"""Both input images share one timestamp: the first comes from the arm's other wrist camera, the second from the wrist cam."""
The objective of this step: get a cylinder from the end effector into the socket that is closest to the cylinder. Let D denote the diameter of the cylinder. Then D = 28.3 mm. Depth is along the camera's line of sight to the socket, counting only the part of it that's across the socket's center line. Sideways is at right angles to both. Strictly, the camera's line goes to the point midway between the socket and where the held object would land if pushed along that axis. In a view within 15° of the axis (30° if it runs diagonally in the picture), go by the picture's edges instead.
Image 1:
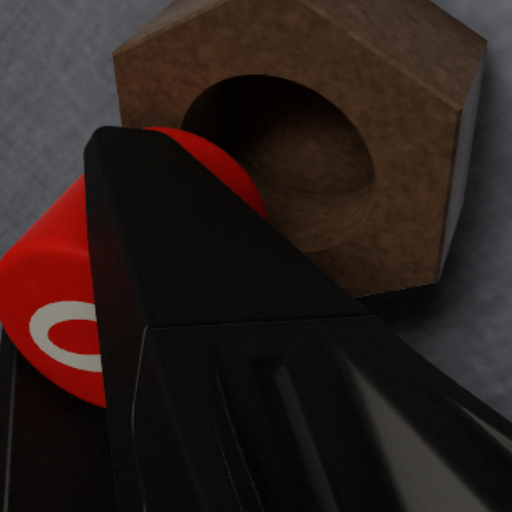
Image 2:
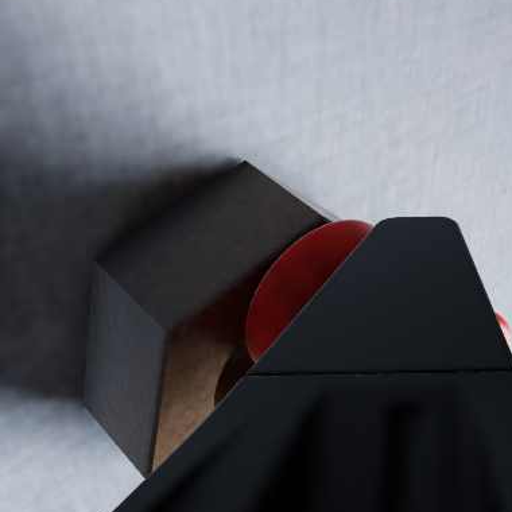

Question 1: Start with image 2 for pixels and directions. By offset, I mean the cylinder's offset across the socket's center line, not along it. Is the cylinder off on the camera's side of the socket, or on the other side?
the camera's side
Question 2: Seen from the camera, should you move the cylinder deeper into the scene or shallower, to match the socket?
Deeper
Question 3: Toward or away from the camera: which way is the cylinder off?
Toward the camera
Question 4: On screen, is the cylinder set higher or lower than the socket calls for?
higher
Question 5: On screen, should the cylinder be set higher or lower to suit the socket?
lower
